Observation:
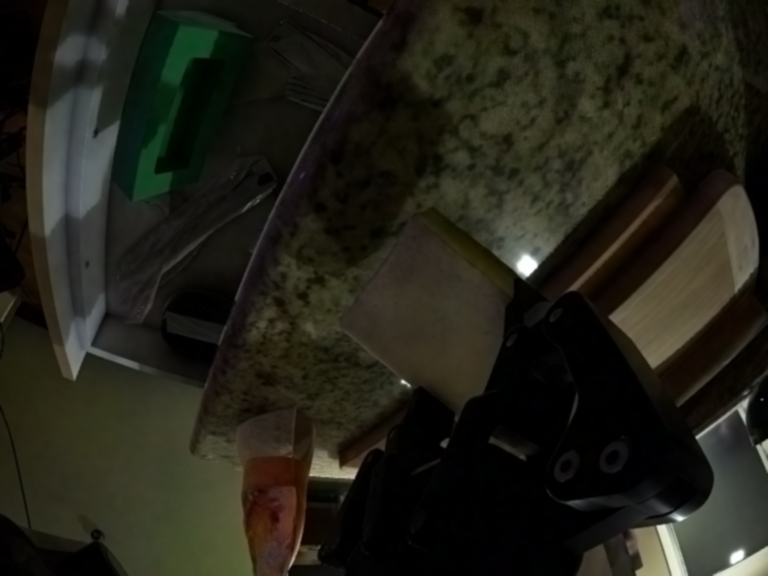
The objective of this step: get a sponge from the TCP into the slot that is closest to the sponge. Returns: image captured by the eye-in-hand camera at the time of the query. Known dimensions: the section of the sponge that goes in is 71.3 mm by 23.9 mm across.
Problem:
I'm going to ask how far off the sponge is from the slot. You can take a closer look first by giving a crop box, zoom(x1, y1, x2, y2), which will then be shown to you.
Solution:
zoom(150, 0, 620, 470)
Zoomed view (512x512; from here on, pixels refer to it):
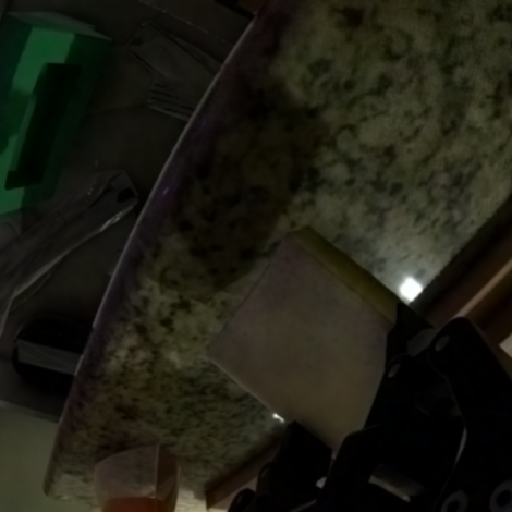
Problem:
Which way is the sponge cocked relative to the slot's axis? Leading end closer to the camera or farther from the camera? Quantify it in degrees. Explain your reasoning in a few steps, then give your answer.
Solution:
If it were straight, the sponge would be seen about 87° from end-on
It's seen about 82° from end-on
Its back end leans 87 - 82 = 5° closer to the camera, so its leading end points farther from the camera
Final answer: farther, 5 deg
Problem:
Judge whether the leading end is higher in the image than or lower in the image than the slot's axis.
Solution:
higher
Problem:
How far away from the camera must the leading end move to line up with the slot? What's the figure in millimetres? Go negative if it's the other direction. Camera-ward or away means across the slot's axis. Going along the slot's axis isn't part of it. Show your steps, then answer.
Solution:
Leading end at (250, 292), slot at (39, 128)
Gap along the axis ≈ 144.1 mm
Pushed straight in, it lands at (37, 122)
Its miss has a component of 6.0 px closer to the camera
Scale that way ≈ 1.2 px/mm
Offset = 6.0 / 1.2 = 5.0 mm
Final answer: +5.0
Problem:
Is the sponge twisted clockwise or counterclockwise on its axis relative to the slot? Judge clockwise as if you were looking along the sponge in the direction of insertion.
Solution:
counterclockwise
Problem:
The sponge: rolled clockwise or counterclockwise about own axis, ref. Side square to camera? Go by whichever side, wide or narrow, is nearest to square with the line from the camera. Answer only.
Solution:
counterclockwise
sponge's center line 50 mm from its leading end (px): (345, 370)
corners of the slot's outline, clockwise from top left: (42, 61), (84, 65), (41, 183), (3, 192)
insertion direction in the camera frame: [-0.78, -0.63, 0.01]
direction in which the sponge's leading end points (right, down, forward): [-0.77, -0.63, 0.09]
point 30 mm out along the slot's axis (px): (71, 153)
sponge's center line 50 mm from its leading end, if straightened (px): (343, 368)
